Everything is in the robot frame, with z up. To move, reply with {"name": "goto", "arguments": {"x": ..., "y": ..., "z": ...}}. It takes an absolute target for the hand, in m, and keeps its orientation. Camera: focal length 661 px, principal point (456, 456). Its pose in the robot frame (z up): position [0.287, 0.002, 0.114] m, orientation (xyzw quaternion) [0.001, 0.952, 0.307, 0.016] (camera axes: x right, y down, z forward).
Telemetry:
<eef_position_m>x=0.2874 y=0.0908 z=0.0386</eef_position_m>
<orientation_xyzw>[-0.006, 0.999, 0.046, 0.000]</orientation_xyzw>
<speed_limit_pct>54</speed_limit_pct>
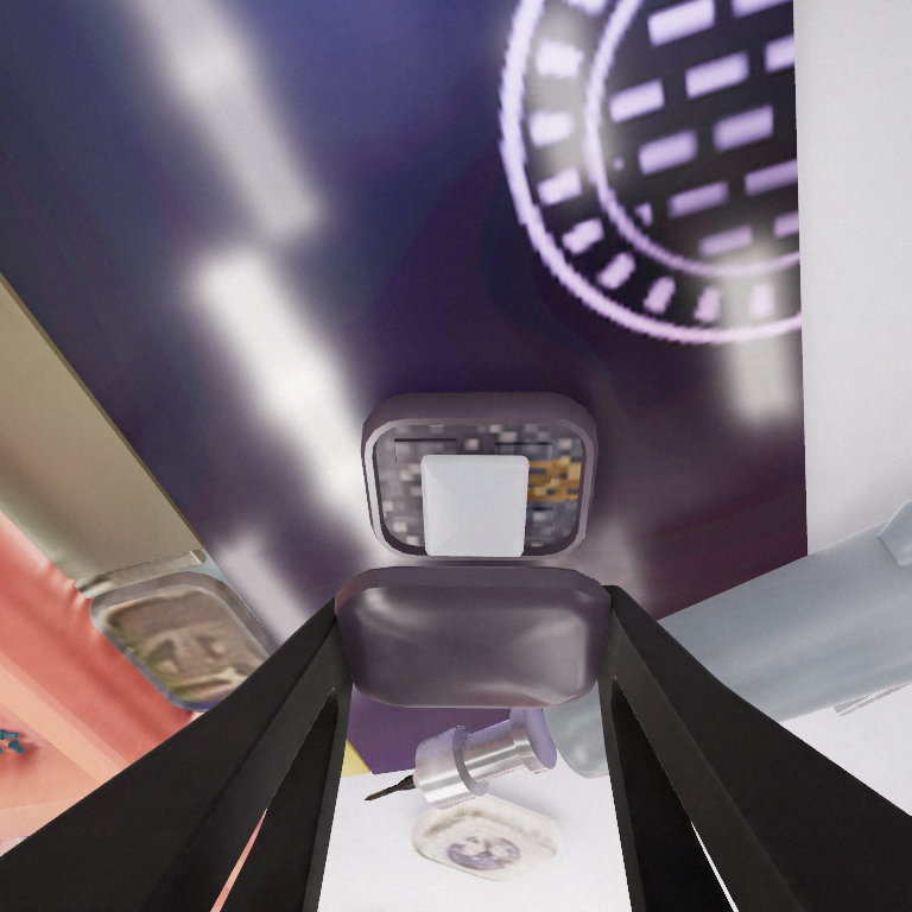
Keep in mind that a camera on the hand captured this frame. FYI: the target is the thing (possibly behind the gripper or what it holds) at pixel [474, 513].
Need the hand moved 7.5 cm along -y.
{"name": "goto", "arguments": {"x": 0.2874, "y": 0.0158, "z": 0.0386}}
